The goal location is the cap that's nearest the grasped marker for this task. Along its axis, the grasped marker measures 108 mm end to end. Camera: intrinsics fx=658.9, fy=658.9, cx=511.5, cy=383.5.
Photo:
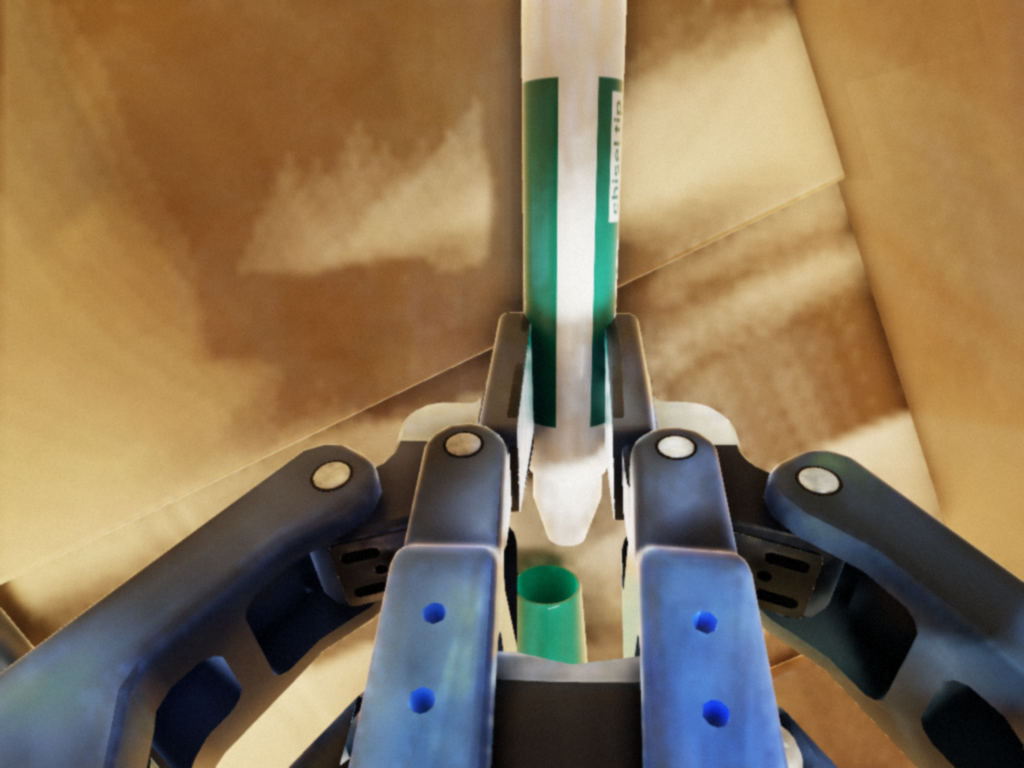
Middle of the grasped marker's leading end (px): (566, 536)
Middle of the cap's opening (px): (546, 584)
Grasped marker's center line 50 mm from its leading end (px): (569, 308)
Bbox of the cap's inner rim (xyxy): [516, 565, 577, 603]
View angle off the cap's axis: 54°
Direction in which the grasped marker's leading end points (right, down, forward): [0.01, 0.96, 0.29]
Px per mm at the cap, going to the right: 4.2
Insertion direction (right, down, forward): [0.04, 0.94, 0.33]
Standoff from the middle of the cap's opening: 1.81 cm
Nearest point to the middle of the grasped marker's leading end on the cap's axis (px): (545, 517)
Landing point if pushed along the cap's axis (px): (567, 605)
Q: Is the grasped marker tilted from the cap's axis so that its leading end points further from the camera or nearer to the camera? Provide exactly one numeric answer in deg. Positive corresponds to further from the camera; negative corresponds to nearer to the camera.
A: -2
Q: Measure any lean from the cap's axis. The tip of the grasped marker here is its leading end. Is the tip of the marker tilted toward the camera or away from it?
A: toward
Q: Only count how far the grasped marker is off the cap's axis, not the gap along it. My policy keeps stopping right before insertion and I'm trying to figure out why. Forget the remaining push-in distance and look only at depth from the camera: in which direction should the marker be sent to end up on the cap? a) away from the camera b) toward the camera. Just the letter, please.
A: a
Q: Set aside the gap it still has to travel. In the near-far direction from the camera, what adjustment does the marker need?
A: Move it farther from the camera.
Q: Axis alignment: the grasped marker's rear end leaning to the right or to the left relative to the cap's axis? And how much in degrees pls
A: Right, 1°
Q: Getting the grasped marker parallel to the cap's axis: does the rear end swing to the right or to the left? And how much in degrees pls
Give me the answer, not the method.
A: Left, 1°
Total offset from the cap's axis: 0.91 cm
